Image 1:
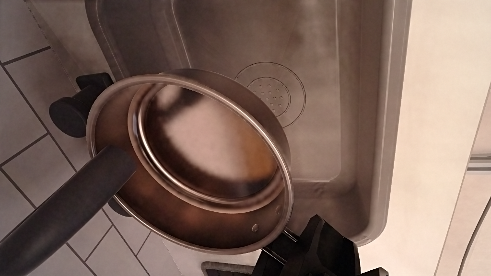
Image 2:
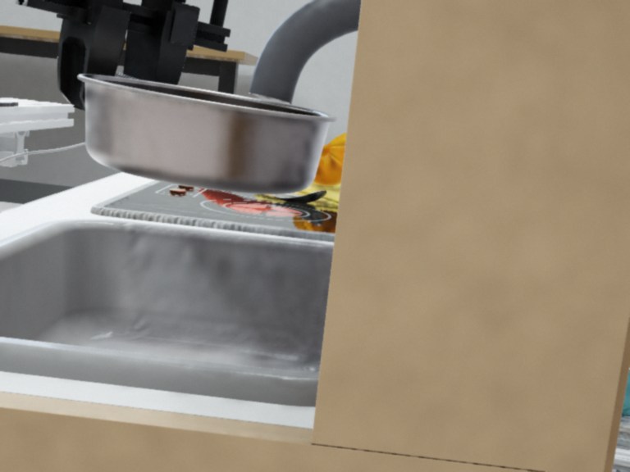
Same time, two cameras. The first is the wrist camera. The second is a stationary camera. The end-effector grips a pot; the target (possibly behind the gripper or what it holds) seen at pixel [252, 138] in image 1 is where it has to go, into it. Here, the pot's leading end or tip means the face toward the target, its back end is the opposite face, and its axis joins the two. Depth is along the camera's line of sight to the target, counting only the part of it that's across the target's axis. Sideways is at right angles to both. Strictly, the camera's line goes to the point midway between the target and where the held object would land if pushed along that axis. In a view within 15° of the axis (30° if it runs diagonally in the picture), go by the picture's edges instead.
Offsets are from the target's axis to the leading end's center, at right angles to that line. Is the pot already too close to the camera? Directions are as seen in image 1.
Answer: Yes
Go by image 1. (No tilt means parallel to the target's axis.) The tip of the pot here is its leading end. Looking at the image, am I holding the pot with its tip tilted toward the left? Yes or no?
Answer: No
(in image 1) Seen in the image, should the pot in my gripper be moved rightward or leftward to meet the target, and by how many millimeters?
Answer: Rightward, 21.7 mm
